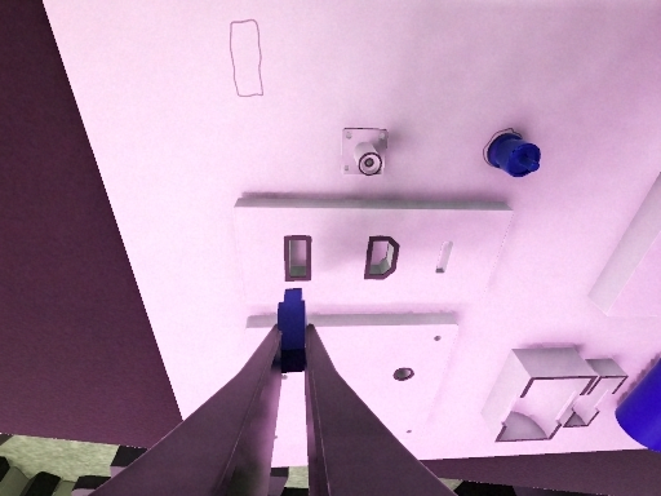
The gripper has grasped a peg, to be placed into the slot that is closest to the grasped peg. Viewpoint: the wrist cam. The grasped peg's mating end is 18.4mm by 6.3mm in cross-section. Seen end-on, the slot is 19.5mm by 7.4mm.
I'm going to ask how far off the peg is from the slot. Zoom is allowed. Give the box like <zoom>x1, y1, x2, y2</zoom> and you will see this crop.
<zoom>220, 190, 400, 370</zoom>
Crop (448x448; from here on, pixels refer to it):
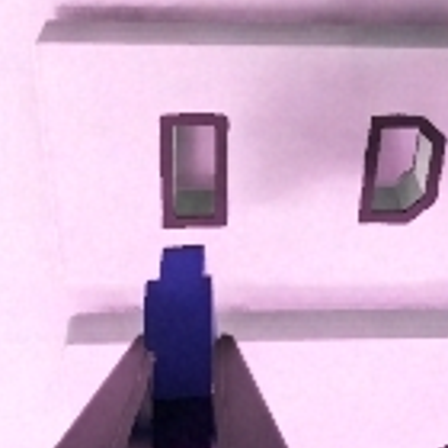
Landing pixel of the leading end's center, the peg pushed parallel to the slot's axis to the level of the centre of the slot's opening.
[192, 200]
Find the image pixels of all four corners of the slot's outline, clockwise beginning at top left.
[171, 124], [215, 125], [215, 217], [174, 218]
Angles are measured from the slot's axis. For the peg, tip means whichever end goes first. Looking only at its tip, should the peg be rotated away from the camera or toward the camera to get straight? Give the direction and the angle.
Toward the camera, 5°
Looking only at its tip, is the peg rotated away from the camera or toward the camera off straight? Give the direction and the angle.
Away from the camera, 5°
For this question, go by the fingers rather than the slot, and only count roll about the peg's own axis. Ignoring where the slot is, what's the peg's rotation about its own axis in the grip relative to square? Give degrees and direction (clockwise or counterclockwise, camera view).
5° counterclockwise
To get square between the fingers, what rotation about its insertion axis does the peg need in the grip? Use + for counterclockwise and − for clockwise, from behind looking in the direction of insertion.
-5°
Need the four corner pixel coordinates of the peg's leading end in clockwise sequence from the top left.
[162, 246], [204, 243], [213, 341], [174, 344]
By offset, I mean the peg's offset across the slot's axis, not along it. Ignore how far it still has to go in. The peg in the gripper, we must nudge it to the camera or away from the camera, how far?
To the camera, 5.9 mm.
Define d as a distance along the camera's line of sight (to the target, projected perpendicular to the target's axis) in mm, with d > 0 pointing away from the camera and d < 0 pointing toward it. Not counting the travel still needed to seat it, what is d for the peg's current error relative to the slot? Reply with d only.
5.9
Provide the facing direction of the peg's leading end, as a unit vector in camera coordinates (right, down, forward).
[-0.06, -0.45, 0.89]
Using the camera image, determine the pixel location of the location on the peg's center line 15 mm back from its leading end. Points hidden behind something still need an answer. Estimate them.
[184, 362]
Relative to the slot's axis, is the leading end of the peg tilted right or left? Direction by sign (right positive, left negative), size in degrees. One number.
+1
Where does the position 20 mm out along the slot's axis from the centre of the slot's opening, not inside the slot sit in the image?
[192, 245]
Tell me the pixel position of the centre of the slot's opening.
[194, 173]
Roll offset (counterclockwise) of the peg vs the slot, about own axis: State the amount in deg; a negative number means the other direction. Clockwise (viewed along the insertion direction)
+5
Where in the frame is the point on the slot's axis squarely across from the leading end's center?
[191, 265]
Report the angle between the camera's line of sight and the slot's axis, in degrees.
34°
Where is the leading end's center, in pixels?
[188, 295]
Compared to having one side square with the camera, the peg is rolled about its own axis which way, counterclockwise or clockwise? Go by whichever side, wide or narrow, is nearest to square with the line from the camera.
counterclockwise
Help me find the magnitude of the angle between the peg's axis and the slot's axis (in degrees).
5°
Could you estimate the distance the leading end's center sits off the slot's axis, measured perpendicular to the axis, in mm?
5.9 mm
